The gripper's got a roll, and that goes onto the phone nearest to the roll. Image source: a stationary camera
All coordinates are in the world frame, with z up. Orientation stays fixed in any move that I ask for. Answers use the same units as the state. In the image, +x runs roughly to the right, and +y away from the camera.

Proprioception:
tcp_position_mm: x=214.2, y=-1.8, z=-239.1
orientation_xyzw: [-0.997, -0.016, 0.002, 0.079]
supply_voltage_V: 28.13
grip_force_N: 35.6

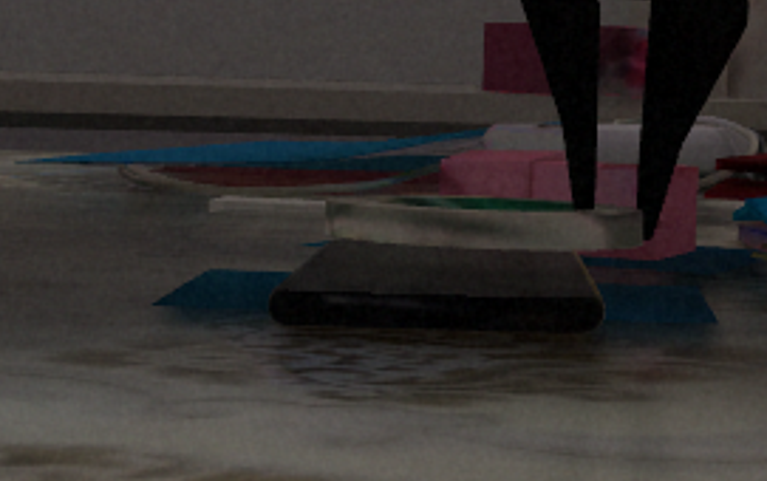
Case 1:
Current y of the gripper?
-1.8
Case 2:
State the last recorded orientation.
[-0.997, -0.016, 0.002, 0.079]
